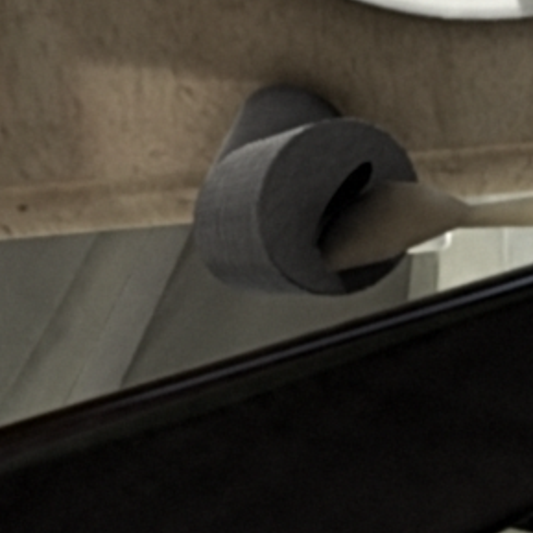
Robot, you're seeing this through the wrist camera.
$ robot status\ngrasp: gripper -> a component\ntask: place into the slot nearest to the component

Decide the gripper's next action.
Move the component 4.0 mm up in the image and 4.5 mm away from the camera. Then push it straight in.
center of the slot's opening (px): (342,204)
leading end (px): (327,228)
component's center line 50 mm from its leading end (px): (432,219)
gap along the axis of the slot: 3.3 mm
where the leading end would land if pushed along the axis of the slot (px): (322,228)
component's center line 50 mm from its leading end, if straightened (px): (434,216)
